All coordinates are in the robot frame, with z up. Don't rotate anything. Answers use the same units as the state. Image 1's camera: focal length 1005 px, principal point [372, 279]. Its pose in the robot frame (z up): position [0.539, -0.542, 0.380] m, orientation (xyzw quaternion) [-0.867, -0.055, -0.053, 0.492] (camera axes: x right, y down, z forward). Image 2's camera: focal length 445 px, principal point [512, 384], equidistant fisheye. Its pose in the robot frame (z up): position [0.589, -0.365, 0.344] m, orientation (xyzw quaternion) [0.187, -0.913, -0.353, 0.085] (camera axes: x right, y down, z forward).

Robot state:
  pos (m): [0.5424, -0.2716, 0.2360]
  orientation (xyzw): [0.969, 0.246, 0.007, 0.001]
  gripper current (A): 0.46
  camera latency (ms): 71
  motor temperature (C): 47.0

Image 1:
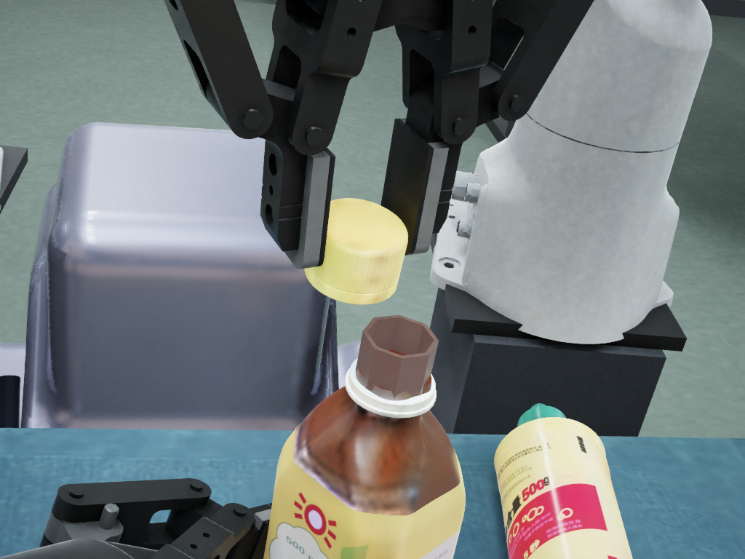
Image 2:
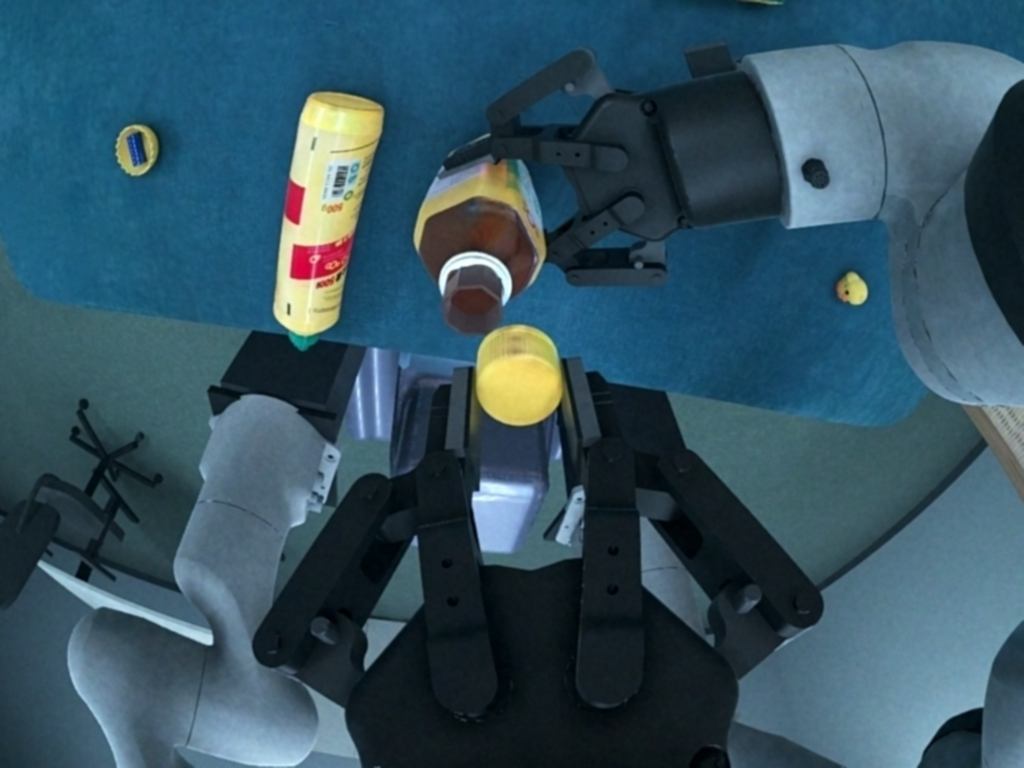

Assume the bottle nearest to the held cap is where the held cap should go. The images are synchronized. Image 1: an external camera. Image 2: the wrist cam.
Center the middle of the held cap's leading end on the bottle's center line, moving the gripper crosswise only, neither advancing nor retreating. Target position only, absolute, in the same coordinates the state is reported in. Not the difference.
[0.5609, -0.2739, 0.2360]
